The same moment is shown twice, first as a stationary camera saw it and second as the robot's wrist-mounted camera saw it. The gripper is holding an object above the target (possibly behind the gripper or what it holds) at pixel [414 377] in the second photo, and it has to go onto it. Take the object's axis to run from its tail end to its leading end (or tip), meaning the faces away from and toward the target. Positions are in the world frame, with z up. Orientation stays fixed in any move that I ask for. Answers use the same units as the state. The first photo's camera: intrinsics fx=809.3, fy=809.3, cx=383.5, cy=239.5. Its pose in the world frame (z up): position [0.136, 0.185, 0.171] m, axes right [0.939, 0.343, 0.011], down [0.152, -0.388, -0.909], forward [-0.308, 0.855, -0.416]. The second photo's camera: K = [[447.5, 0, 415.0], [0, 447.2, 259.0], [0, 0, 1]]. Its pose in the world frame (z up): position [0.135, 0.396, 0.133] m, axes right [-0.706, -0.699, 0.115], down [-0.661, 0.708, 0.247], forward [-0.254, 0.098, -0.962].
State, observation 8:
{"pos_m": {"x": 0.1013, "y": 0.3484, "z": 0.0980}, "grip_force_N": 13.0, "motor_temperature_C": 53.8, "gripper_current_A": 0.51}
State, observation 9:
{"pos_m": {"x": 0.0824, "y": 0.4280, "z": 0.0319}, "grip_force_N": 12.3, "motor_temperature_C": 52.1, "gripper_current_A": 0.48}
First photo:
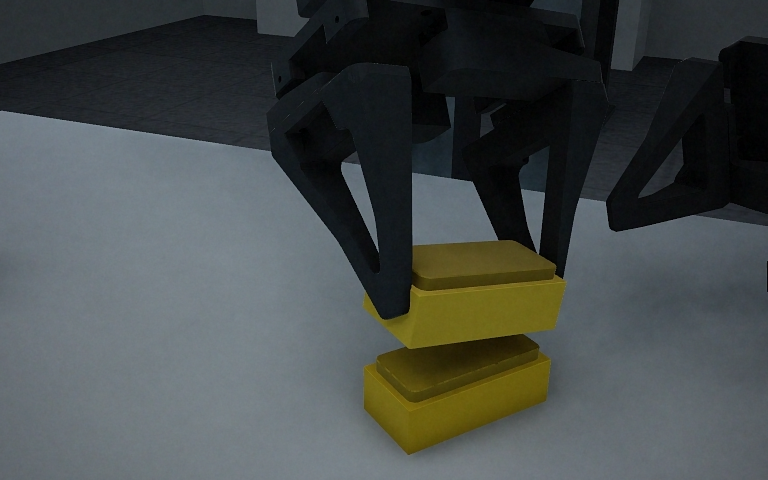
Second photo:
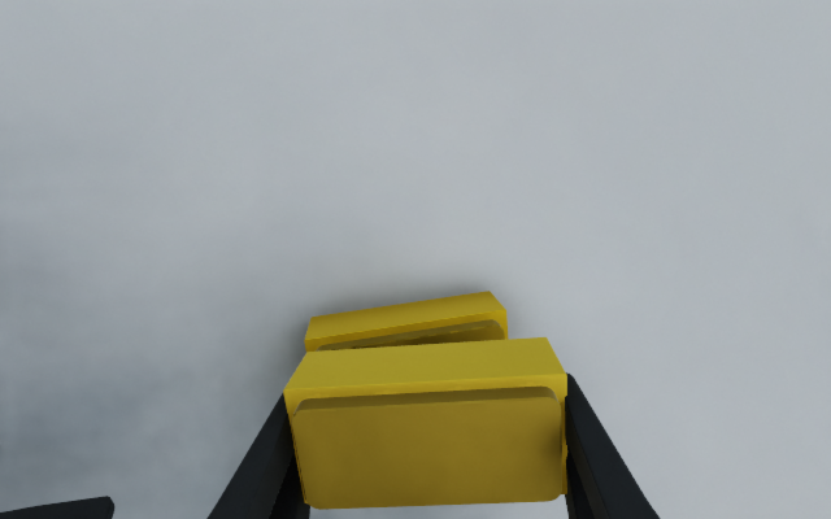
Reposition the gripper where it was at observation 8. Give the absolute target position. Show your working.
Now at {"x": 0.0824, "y": 0.4280, "z": 0.0319}
Move by {"x": 0.0189, "y": -0.0796, "z": 0.0661}
x: 0.0824 + 0.0189 = 0.1013
y: 0.4280 - 0.0796 = 0.3484
z: 0.0319 + 0.0661 = 0.0980
Answer: {"x": 0.1013, "y": 0.3484, "z": 0.0980}

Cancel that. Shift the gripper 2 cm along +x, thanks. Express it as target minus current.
{"x": 0.0200, "y": 0.0000, "z": 0.0000}
